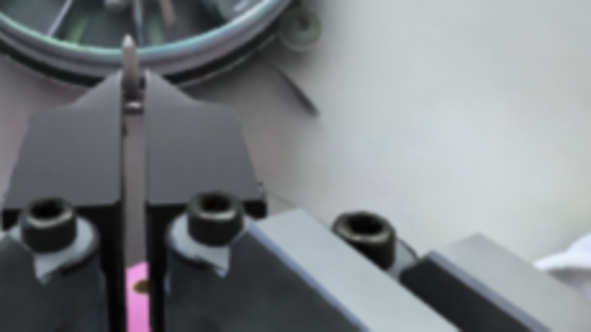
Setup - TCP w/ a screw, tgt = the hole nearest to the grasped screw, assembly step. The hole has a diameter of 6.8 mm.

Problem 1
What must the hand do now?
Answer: Swing the screw's tail end 11 deg toward the camera, pivoting on its leading end. Move the screw 6.2 mm away from the camera. Then slide it straight in.
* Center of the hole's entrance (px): (150, 286)
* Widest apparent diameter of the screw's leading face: 32 px
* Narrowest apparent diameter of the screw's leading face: 1 px
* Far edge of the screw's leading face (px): (134, 117)
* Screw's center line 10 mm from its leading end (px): (130, 63)
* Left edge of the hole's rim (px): (132, 287)
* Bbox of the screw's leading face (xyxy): [118, 116, 151, 119]
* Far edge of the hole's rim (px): (149, 278)
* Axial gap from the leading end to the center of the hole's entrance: 34.5 mm
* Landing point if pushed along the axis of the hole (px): (150, 301)
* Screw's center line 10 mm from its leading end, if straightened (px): (130, 64)
